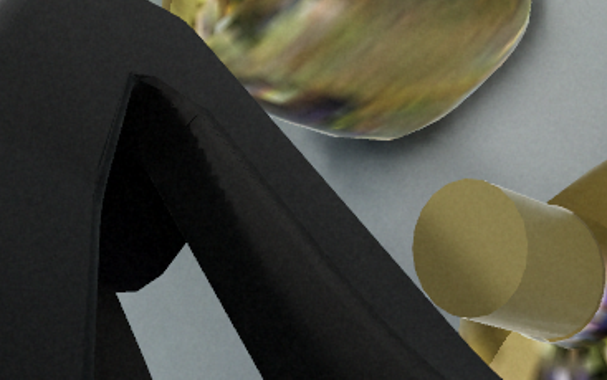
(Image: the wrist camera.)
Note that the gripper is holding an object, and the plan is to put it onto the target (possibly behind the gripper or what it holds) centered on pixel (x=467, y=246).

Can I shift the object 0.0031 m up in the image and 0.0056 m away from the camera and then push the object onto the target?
No. That move goes the wrong way. Tilt the object's back end 6 degrees down in the image and 8 degrees towards the camera, pivoting on its leading end. Move the object 0.0031 m up in the image and 0.0056 m towards the camera. Then slide it straight on.
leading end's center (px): (153, 192)
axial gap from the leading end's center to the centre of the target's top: 0.0302 m
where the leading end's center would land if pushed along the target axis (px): (408, 266)
